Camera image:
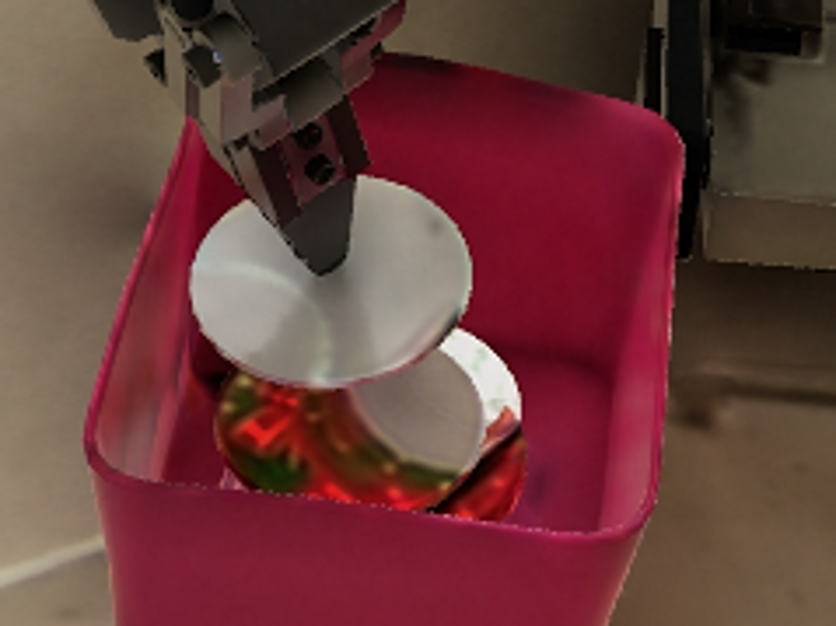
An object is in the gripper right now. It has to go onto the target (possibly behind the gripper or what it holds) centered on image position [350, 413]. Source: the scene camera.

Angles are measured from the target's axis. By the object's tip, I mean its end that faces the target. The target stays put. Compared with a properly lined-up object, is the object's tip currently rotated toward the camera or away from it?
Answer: The tip is rotated 6° away from the camera.
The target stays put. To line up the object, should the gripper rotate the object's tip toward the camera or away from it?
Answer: Rotate the tip 6° toward the camera.
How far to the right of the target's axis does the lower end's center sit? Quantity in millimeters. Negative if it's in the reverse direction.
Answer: -5.0
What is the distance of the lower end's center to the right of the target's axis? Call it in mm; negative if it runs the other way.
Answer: -5.0
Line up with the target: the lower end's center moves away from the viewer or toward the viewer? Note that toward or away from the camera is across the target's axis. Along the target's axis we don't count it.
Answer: toward
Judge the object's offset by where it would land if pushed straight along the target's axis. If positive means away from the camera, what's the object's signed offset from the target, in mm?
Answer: +4.7 mm
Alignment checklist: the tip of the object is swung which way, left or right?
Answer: right
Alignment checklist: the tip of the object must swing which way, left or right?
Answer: left
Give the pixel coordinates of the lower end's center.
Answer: (331, 282)
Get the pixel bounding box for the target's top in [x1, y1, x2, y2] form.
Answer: [214, 320, 485, 512]
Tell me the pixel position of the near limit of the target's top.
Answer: (345, 514)
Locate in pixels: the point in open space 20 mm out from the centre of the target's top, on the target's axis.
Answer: (355, 339)
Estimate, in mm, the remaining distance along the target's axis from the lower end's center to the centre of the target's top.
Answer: 30.0 mm
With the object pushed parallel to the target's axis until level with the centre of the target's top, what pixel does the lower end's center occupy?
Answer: (325, 394)
